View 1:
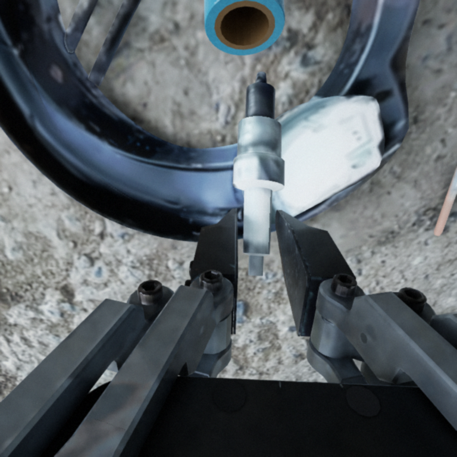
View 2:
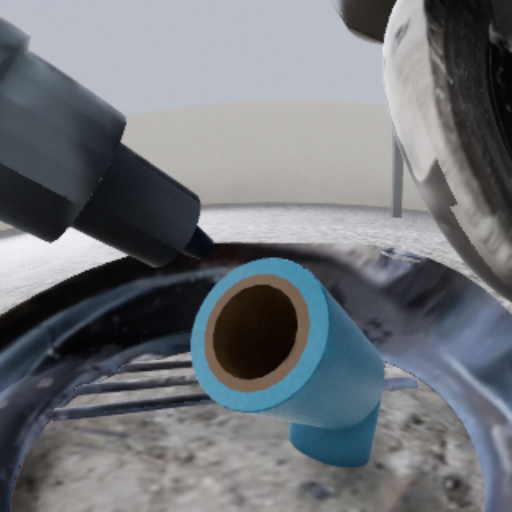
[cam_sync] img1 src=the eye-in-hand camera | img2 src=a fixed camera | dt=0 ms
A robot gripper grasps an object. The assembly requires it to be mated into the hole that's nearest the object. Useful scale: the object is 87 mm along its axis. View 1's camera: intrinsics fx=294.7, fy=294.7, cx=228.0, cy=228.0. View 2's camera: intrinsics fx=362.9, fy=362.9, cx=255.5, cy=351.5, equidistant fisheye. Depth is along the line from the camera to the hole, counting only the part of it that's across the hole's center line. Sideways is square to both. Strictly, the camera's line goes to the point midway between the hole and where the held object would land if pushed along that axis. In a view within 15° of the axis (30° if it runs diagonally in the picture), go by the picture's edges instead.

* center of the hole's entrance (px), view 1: (244, 27)
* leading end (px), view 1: (261, 74)
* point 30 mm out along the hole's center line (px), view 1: (246, 87)
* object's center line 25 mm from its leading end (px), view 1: (260, 129)
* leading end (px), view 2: (205, 248)
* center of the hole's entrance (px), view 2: (252, 330)
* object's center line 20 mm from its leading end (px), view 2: (104, 186)
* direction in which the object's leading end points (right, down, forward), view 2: [0.56, 0.23, 0.79]
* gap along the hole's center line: 28.5 mm
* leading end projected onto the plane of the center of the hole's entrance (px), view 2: (283, 308)
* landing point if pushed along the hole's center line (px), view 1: (258, 15)
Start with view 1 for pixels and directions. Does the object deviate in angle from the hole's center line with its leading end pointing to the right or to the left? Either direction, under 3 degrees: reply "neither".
right
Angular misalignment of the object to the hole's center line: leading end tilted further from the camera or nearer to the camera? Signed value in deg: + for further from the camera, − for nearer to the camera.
-1
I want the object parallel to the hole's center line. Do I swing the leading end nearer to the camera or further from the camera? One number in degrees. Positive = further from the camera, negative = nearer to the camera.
1
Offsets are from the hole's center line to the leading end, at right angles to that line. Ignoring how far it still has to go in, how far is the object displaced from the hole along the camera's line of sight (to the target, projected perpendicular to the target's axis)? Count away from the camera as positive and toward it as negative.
-5.9 mm
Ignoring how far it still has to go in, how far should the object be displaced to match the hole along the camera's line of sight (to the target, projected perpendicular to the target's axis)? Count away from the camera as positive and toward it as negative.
+5.9 mm
